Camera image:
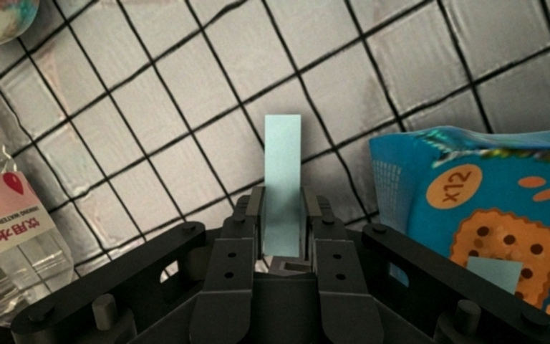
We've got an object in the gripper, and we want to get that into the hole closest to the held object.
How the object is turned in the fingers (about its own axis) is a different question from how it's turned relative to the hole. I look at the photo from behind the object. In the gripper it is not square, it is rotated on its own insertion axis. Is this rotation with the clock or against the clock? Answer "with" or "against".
with
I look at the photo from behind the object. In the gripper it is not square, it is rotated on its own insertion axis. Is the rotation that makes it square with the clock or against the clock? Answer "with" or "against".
against
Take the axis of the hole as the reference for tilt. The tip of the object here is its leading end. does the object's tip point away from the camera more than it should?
no
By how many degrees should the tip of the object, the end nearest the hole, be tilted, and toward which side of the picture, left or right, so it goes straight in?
2° to the left
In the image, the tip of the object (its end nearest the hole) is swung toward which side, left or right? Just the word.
right
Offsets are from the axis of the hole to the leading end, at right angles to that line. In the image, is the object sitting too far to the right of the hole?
No
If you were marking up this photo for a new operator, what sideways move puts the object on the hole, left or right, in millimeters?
Right, 12.9 mm
